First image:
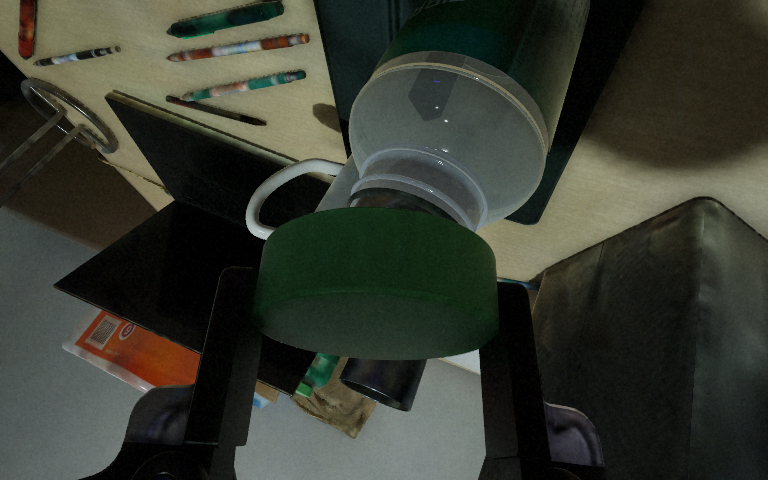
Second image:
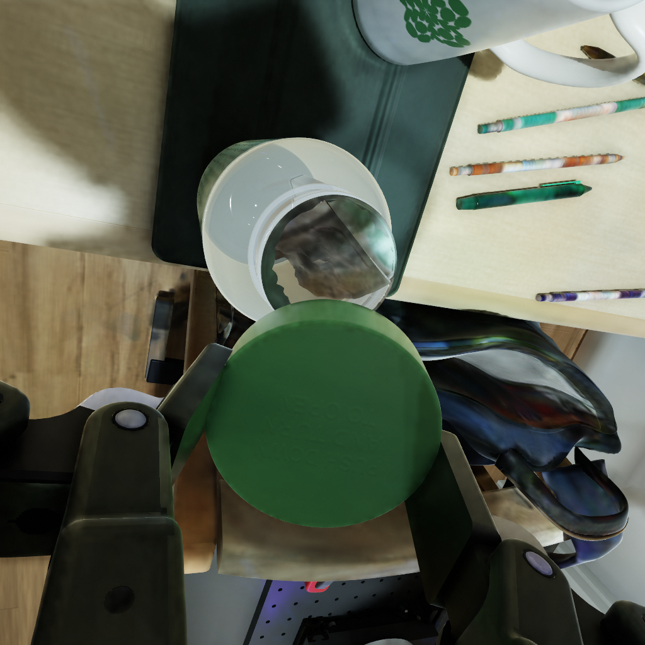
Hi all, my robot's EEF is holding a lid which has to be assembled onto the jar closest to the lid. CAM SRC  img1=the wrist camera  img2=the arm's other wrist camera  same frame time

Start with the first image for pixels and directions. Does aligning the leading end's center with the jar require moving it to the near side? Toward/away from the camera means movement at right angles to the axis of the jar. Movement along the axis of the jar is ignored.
no

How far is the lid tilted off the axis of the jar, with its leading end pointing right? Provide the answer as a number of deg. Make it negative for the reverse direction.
-19

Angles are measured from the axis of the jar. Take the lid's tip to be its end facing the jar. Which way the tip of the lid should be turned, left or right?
It should be turned to the right.
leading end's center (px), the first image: (379, 267)
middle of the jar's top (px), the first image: (404, 233)
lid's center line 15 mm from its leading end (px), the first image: (375, 321)
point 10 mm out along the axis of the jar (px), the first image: (394, 255)
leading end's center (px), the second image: (324, 398)
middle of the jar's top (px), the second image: (333, 269)
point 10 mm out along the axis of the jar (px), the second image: (343, 277)
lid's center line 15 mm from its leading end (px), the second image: (322, 427)
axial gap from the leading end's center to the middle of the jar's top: 30 mm
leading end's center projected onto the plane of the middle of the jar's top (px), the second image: (299, 352)
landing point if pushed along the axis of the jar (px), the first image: (417, 183)

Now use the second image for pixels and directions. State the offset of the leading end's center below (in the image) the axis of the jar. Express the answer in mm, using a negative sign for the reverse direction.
30
